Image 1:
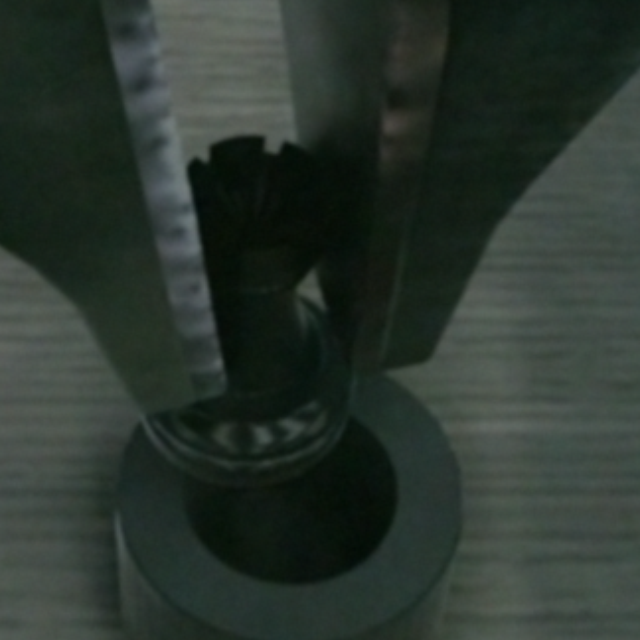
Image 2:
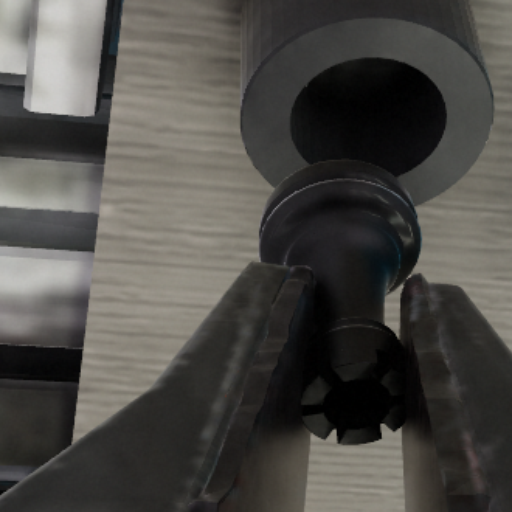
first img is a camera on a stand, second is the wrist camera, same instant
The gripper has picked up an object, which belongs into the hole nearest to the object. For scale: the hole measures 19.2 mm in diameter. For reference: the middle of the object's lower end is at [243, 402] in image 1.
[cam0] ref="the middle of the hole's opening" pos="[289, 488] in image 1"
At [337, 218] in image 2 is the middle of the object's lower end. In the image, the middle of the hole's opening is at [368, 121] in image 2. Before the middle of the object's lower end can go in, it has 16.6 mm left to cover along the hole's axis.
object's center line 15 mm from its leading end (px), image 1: [249, 292]
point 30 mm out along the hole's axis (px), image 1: [304, 297]
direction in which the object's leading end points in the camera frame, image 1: [0.02, 0.56, 0.83]
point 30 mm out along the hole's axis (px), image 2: [389, 301]
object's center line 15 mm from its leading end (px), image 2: [347, 313]
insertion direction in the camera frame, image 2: [-0.11, -0.52, 0.85]
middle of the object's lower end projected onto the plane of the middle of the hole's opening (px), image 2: [330, 126]
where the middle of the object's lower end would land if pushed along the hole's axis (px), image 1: [239, 500]
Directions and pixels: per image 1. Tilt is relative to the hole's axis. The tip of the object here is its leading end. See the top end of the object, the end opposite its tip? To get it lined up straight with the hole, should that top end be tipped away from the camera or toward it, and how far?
Toward the camera, 2 degrees.
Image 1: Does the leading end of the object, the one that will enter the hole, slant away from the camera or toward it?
toward
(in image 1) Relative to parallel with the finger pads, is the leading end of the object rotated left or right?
left
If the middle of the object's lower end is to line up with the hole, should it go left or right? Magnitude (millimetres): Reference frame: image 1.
4.4 mm right
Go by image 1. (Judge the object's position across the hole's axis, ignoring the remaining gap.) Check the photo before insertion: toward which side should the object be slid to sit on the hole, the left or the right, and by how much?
The right, 4.4 mm
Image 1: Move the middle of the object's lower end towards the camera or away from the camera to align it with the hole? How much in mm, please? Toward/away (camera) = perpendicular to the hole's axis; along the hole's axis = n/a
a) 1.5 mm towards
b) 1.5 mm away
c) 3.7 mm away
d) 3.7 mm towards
b
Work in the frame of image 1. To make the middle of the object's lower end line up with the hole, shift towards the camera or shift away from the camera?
away
